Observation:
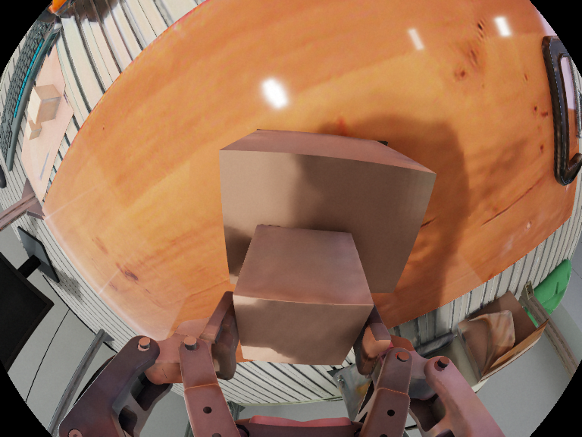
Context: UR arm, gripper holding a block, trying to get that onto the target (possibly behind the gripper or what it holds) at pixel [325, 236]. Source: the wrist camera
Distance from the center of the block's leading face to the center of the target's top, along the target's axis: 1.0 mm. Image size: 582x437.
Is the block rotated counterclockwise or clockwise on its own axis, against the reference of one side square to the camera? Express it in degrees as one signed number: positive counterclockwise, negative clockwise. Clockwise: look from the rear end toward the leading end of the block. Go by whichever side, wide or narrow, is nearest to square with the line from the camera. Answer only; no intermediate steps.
-5
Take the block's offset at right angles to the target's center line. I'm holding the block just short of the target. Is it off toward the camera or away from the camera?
It's off away from the camera.
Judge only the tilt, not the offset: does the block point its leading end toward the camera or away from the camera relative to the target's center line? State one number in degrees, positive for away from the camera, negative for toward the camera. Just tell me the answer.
0
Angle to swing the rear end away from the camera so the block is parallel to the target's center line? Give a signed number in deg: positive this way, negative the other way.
0
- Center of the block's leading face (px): (299, 265)
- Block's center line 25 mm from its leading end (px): (299, 292)
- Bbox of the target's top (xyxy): [218, 149, 437, 293]
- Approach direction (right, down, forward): [0.05, -0.47, 0.88]
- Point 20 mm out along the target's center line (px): (328, 255)
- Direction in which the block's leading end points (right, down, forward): [0.05, -0.47, 0.88]
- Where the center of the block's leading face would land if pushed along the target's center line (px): (299, 264)
